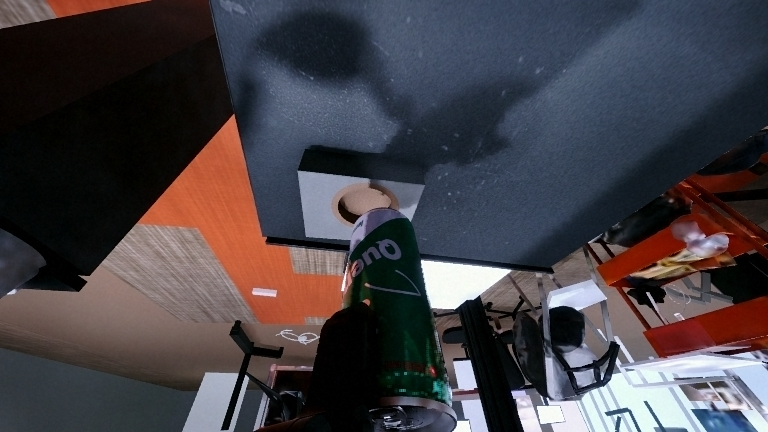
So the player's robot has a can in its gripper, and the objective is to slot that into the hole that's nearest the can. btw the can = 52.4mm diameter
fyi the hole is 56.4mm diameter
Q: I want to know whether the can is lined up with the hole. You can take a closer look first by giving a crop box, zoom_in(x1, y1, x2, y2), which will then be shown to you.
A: zoom_in(160, 52, 540, 432)
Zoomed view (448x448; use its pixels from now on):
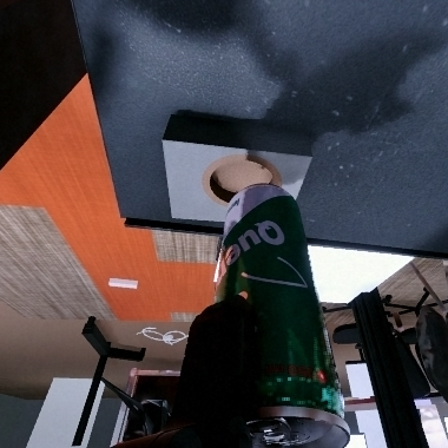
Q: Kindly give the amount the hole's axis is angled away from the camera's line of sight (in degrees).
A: 46
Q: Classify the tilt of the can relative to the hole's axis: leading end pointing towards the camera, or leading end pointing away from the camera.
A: Away
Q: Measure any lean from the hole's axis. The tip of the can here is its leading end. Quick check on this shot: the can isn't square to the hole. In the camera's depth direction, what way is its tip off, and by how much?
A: Away from the camera, 15°
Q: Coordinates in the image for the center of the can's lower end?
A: [262, 209]
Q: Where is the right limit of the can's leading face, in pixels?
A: [294, 209]
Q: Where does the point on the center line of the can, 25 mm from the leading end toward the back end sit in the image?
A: [263, 232]
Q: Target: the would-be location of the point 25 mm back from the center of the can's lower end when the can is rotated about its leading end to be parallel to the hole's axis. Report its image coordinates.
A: [263, 238]
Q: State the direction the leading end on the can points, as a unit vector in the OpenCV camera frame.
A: [-0.03, -0.55, 0.83]
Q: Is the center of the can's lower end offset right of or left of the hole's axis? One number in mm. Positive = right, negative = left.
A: 16
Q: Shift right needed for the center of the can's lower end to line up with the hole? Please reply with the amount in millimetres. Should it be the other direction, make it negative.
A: -16
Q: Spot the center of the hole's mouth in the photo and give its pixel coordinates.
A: [242, 184]
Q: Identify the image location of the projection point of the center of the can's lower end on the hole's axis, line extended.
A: [241, 221]
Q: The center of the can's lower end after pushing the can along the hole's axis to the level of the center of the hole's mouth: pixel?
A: [261, 172]
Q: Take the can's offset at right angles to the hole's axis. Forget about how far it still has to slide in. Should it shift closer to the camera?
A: No
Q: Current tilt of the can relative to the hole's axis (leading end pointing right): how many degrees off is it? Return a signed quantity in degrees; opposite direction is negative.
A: 1
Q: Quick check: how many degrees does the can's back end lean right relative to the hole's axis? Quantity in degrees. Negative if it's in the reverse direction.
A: -1
